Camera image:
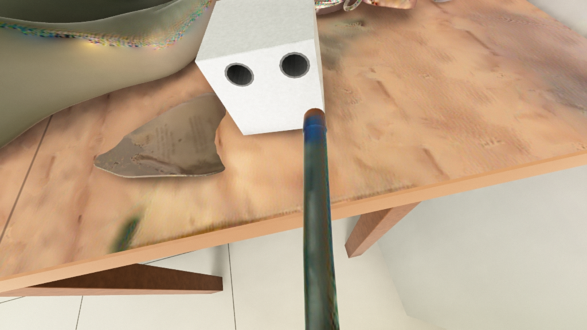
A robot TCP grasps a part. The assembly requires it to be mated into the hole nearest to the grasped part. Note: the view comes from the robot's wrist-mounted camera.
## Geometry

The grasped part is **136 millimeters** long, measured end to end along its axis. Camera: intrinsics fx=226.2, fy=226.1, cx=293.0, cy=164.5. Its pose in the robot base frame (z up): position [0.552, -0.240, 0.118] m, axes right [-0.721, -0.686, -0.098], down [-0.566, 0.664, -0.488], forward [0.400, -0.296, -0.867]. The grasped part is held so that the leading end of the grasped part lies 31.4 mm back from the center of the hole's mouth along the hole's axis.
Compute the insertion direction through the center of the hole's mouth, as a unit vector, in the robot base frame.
[0.68, -0.74, 0.00]
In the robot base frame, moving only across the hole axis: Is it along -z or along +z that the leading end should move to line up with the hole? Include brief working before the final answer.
Move right ≈ -8.1 mm, along [-0.74, -0.67, -0.06]
Move farther from the camera ≈ 3.1 mm, along [0.04, 0.04, -1.00]
z: -8.1 × -0.06 + 3.1 × -1.0 = -2.6 mm
=> -z
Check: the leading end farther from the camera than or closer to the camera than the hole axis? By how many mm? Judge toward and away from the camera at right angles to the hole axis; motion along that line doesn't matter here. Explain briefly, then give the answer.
Leading end at (314,113), hole at (294,65)
Gap along the axis ≈ 31.4 mm
Pushed straight in, it lands at (312,59)
Its miss has a component of 6.1 px closer to the camera
Scale that way ≈ 1.96 px/mm
Offset = 6.1 / 1.96 = 3.1 mm
=> Closer, 3.1 mm
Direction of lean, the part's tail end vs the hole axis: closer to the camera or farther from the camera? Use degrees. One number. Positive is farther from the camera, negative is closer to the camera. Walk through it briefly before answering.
If it were straight, the part would be seen about 48° from end-on
It's seen about 48° from end-on
Its tail end leans 48 - 48 = 0°
=> 0
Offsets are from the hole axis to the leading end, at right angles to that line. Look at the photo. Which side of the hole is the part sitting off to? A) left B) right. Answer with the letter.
B
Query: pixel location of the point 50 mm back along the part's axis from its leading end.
(318,255)
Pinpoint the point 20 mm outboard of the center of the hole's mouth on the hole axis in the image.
(293,97)
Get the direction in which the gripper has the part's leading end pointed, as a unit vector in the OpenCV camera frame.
[0.02, -0.87, 0.49]
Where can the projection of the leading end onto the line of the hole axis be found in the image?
(293,119)
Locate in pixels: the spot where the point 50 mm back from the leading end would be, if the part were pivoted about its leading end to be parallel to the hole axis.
(319,255)
